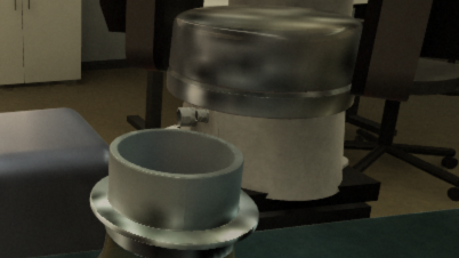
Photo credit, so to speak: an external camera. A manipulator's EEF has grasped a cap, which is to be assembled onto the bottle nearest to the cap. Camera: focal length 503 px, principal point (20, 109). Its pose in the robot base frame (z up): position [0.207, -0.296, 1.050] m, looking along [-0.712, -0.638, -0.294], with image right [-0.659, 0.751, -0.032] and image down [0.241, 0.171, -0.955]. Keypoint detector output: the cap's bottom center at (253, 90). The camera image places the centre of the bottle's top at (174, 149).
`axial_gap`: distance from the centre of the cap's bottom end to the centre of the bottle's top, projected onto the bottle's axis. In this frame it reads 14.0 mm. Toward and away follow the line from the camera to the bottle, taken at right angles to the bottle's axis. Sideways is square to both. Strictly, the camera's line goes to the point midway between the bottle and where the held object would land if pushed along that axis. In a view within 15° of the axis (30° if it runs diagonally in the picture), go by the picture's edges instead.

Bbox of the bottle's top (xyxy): [109, 127, 244, 176]
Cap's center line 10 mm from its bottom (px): (261, 30)
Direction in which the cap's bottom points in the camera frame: [0.03, 0.94, 0.33]
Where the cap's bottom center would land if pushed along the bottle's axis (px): (245, 168)

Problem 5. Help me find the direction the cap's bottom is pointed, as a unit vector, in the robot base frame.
[-0.03, -0.03, -1.00]

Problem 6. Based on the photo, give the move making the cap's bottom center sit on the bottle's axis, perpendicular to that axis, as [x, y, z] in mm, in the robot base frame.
[-1.0, -13.6, 0.0]

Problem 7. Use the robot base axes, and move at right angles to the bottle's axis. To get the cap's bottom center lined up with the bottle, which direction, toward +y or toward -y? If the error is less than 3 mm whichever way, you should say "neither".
-y

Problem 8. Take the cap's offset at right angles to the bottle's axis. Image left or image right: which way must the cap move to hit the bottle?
Image left

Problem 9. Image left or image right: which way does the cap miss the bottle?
Image right

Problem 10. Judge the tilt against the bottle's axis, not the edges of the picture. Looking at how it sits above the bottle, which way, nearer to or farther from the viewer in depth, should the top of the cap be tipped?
Away from the viewer

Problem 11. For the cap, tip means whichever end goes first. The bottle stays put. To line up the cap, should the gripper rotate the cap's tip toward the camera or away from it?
Rotate the tip 2° toward the camera.

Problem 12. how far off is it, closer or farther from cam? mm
closer, 6 mm

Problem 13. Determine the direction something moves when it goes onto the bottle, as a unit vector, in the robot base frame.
[0.00, 0.00, -1.00]

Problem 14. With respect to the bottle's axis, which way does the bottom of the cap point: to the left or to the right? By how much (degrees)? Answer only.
Left, 1 deg
